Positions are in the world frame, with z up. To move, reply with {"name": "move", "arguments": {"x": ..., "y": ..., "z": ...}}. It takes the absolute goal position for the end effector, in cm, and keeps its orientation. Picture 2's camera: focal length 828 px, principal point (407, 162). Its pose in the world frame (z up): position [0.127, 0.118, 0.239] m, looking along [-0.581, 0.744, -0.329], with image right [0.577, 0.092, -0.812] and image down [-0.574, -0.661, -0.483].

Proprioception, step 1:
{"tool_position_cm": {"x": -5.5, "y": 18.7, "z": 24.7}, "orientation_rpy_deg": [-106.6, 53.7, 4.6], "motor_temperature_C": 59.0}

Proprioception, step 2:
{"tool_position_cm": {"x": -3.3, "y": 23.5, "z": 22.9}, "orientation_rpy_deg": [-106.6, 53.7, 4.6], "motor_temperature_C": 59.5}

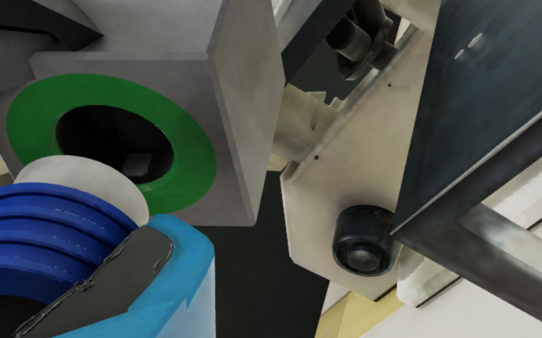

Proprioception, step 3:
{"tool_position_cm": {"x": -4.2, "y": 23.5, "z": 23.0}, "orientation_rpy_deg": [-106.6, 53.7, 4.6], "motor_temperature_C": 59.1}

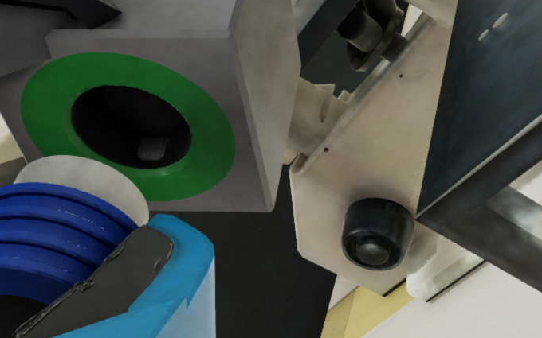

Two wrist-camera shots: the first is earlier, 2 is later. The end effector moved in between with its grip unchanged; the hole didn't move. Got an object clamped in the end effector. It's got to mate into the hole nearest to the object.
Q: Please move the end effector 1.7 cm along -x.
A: {"name": "move", "arguments": {"x": -5.9, "y": 23.5, "z": 23.0}}
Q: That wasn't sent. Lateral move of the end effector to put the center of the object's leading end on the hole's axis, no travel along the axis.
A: {"name": "move", "arguments": {"x": -4.7, "y": 23.6, "z": 22.5}}
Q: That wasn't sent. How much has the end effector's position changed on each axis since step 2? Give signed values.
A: {"x": -0.9, "y": 0.0, "z": 0.1}
